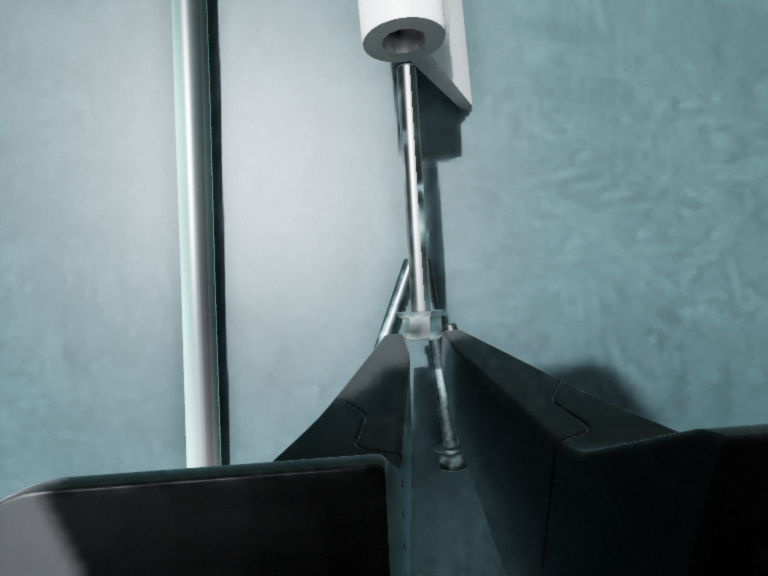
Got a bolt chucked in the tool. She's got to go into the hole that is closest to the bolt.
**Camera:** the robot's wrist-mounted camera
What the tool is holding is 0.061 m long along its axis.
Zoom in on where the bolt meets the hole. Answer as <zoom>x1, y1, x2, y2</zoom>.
<zoom>310, 30, 510, 230</zoom>
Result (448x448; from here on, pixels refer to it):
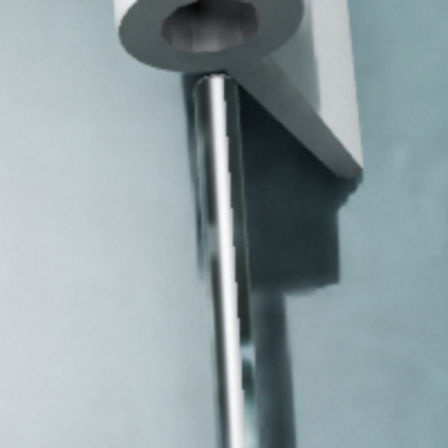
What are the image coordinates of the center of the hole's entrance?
(210, 26)
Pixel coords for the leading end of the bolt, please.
(215, 82)
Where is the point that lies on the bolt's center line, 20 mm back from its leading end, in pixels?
(227, 282)
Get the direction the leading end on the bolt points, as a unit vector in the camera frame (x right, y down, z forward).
[-0.06, -1.00, 0.03]
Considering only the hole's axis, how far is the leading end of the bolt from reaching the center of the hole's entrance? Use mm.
4.0 mm
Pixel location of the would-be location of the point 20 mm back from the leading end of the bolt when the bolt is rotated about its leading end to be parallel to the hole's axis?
(233, 281)
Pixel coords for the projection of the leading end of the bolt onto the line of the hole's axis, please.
(214, 66)
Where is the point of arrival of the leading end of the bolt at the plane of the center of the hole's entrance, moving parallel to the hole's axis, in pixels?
(211, 43)
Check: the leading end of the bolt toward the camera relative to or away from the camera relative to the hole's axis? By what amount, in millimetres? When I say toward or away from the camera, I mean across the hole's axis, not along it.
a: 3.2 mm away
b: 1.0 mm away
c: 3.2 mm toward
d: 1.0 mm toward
a
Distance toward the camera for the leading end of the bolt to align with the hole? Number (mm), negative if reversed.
3.2
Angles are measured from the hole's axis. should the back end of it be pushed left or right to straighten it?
right
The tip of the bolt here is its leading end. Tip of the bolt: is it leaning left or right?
Right.
